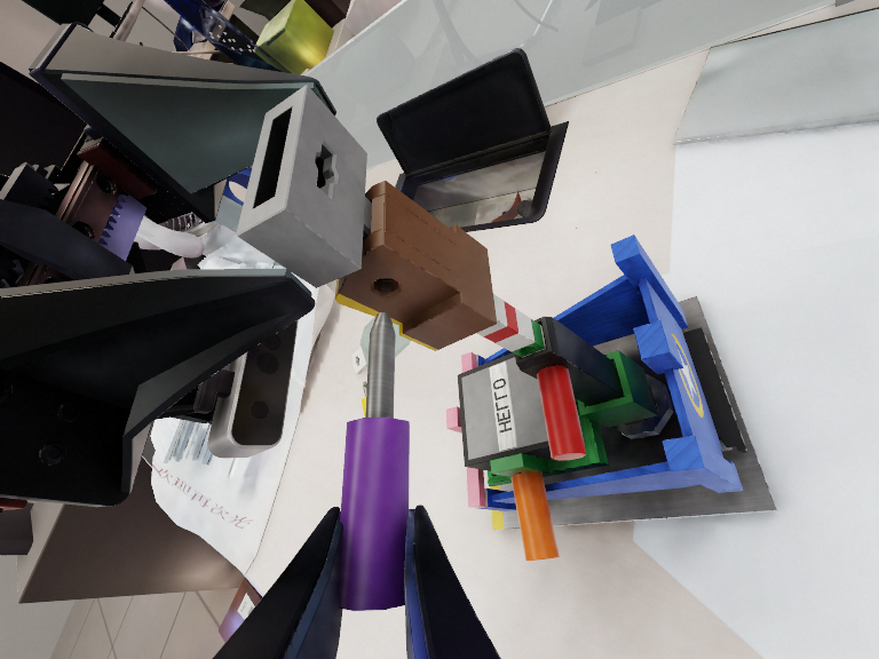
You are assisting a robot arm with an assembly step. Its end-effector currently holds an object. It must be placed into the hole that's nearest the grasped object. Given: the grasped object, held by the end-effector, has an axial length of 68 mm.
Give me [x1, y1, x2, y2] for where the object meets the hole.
[280, 260, 480, 460]
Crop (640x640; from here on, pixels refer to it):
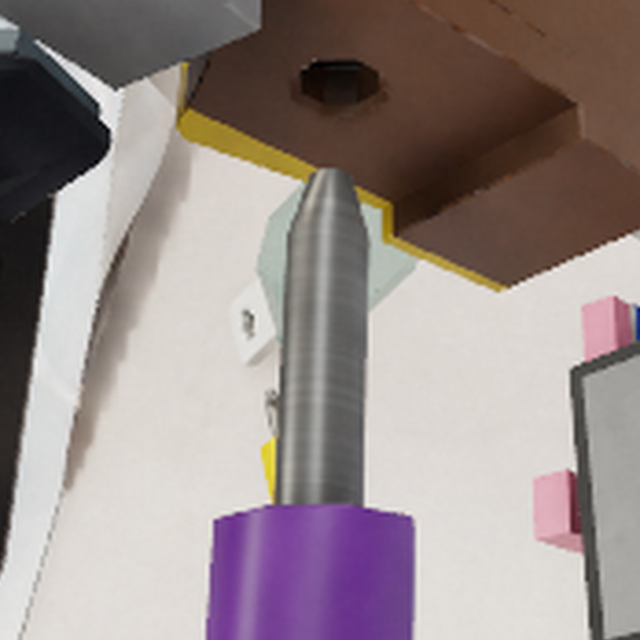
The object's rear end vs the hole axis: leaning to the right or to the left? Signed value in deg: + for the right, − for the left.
-1
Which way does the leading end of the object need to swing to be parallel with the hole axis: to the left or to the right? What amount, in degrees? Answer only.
Left, 1°
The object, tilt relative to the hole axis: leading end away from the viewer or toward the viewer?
Toward
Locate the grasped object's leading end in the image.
(330, 175)
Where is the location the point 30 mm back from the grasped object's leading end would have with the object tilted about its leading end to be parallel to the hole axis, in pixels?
(324, 514)
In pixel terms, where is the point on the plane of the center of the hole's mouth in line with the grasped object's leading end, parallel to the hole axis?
(332, 69)
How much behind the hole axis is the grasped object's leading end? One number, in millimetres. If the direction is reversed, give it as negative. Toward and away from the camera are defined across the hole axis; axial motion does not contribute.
-3.0
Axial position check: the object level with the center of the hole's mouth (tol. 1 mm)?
No
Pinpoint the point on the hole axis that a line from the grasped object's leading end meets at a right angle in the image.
(337, 192)
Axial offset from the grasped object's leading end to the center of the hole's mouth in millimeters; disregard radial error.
11.2 mm
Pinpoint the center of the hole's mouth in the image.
(338, 88)
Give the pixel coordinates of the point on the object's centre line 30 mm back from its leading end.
(317, 523)
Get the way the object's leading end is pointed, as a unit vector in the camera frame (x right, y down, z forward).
[-0.02, -0.92, 0.40]
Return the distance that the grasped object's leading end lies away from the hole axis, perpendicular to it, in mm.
3.0 mm
